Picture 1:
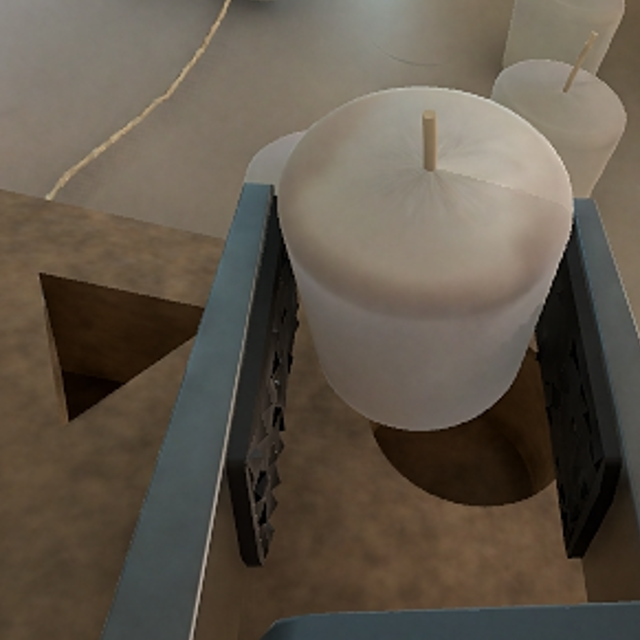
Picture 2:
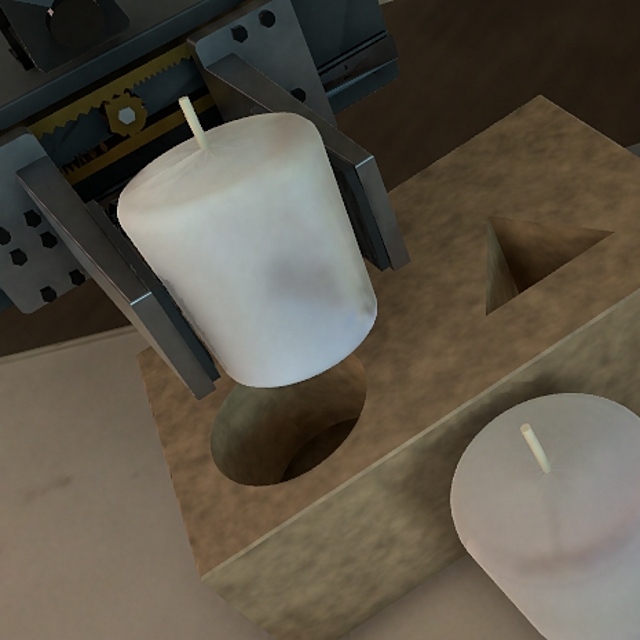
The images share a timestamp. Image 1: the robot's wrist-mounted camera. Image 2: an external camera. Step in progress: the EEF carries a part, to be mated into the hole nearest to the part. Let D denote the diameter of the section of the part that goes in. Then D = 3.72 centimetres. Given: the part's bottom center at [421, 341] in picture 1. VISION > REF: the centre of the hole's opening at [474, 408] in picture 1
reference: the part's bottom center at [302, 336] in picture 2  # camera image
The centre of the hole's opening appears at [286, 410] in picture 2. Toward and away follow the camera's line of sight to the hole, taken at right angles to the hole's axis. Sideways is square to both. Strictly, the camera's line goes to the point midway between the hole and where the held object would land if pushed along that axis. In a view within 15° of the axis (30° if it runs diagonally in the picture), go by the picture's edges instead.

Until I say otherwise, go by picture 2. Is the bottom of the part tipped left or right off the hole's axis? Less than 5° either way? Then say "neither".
left
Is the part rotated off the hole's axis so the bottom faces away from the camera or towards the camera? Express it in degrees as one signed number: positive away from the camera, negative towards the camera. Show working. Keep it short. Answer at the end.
If it were straight, the part would be seen about 53° from end-on
It's seen about 60° from end-on
Its tail end leans 60 - 53 = 7° away from the camera, so its bottom points towards the camera
Answer: -7
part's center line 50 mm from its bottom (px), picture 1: [432, 118]
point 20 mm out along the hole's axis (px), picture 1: [500, 339]
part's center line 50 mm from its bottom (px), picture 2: [181, 101]
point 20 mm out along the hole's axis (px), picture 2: [238, 351]
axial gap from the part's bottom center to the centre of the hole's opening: 14.8 mm
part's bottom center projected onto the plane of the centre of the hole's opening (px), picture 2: [335, 380]
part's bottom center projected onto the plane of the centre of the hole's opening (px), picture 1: [407, 391]
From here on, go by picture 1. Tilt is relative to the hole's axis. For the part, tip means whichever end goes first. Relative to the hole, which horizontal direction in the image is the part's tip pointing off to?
Right
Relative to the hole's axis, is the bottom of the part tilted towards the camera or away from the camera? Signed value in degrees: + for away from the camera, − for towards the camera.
+9
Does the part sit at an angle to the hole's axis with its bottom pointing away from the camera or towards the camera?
away
